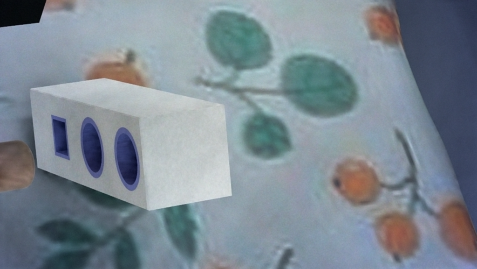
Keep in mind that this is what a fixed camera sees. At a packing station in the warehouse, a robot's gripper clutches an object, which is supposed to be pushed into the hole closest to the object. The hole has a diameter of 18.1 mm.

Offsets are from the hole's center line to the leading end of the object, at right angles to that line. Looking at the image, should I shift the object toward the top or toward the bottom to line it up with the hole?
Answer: Shift it toward the top of the image.
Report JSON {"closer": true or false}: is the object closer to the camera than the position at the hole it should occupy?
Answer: {"closer": true}
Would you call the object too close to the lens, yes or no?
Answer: Yes
